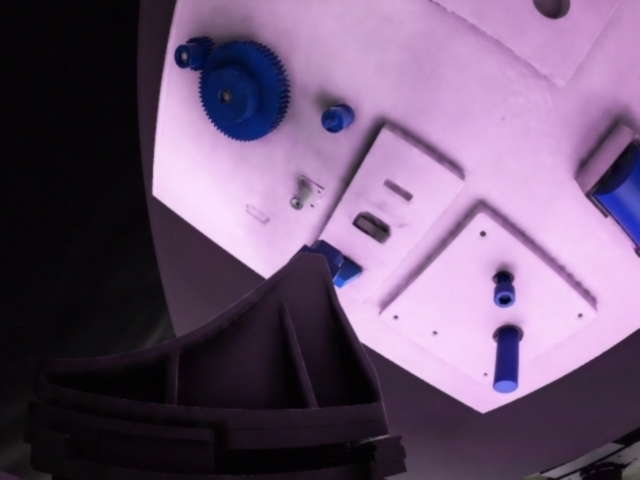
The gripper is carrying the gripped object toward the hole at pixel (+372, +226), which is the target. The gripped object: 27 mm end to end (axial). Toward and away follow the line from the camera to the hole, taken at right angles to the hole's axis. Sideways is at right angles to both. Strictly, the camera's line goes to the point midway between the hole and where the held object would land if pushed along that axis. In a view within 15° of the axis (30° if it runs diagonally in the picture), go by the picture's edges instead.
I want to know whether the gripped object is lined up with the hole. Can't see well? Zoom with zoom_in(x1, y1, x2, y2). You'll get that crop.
zoom_in(300, 170, 430, 300)
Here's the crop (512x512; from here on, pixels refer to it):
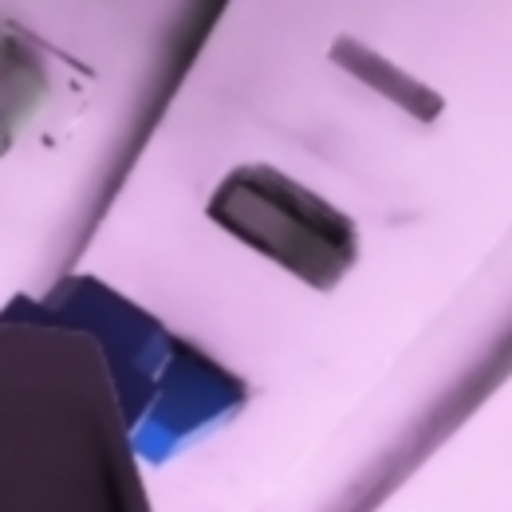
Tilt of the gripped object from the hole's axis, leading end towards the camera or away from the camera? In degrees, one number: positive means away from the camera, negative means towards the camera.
0
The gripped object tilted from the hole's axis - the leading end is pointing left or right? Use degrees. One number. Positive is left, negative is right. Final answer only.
-3
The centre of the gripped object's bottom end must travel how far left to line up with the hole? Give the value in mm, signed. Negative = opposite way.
-13.0
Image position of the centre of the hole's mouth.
(287, 223)
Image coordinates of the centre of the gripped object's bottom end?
(113, 320)
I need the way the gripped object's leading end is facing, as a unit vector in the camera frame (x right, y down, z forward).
[0.46, -0.51, 0.73]
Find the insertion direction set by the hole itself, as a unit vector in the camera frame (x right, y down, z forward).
[0.42, -0.54, 0.73]
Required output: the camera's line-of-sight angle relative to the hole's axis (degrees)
36
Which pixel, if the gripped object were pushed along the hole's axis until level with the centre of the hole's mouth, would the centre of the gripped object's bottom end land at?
(201, 194)
